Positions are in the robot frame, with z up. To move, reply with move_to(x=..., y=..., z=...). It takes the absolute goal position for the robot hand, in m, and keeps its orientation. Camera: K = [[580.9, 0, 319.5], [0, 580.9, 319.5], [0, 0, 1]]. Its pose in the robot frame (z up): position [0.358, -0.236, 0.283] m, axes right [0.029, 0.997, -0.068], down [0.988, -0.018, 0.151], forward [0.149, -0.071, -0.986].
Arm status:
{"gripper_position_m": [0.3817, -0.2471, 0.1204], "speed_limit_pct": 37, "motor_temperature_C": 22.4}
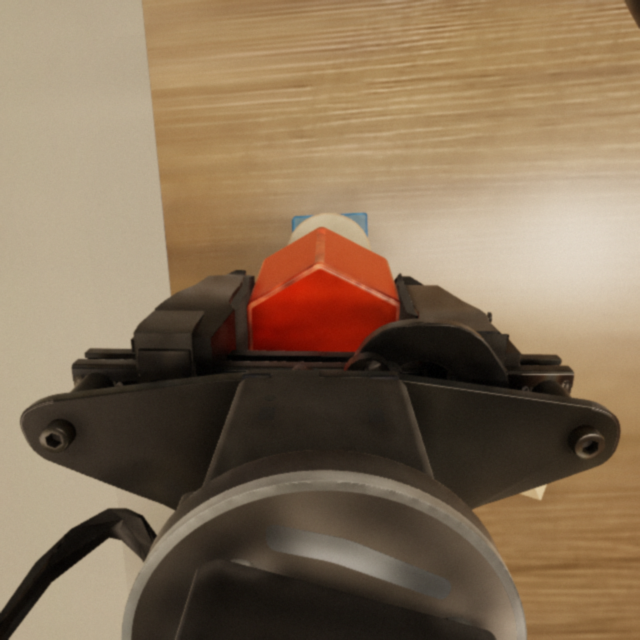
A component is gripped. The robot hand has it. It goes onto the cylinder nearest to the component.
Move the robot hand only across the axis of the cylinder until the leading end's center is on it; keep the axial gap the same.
move_to(x=0.3713, y=-0.2466, z=0.1204)
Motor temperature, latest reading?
22.4 C
